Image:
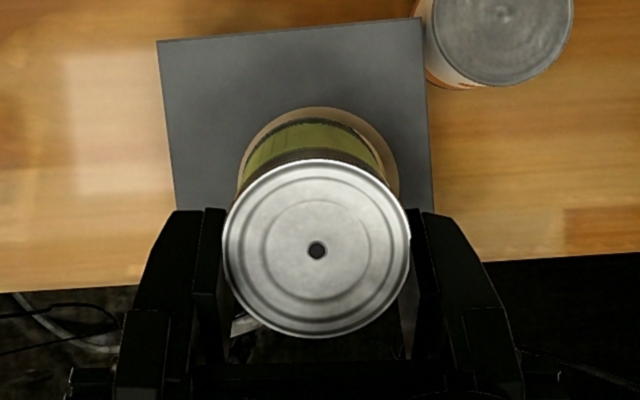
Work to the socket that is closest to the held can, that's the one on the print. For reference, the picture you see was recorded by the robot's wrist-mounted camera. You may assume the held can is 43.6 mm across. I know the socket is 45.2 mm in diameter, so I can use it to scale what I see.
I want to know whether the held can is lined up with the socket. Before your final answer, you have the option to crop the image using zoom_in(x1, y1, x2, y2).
zoom_in(200, 20, 460, 280)
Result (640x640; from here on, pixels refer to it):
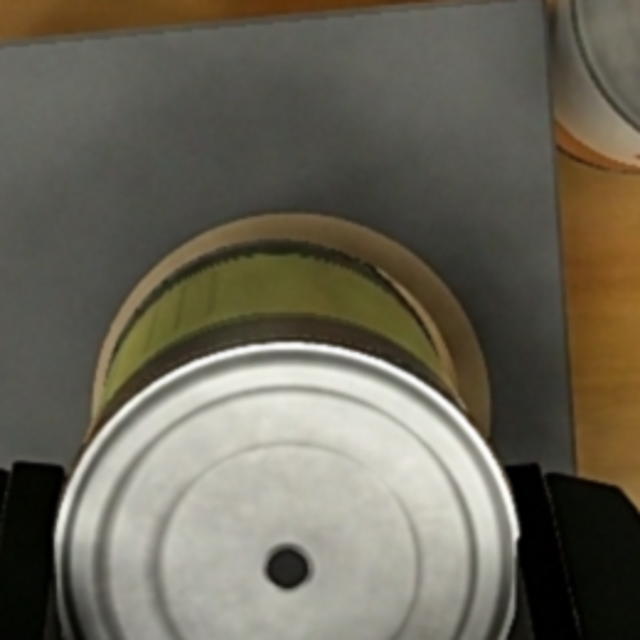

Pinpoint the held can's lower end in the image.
[274, 407]

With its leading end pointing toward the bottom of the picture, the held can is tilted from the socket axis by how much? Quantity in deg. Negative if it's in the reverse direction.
-7

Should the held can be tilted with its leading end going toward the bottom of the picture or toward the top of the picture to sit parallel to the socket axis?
Down

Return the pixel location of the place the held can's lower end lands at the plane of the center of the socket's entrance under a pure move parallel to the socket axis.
[274, 397]

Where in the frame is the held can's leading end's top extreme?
[274, 238]

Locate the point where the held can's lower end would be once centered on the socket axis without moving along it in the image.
[293, 424]

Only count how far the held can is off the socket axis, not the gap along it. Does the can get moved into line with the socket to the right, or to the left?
right

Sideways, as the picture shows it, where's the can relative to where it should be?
Too far left

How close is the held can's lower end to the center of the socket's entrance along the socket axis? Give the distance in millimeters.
Hard to tell from nearly end-on: probably 3 to 26 mm. A side view would help.

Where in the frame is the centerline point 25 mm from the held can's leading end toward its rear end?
[279, 462]

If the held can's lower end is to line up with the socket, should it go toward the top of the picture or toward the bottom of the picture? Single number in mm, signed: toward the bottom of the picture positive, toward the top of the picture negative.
2

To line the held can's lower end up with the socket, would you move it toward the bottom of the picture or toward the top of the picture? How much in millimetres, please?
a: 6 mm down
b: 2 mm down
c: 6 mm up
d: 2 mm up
b

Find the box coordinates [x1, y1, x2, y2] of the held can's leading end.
[104, 238, 443, 567]

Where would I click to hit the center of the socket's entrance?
[291, 414]

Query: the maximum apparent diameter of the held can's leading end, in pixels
339

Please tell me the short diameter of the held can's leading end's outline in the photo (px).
327

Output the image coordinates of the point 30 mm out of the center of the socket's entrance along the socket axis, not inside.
[296, 447]

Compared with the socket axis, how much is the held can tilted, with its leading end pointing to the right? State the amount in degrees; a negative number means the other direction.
-1
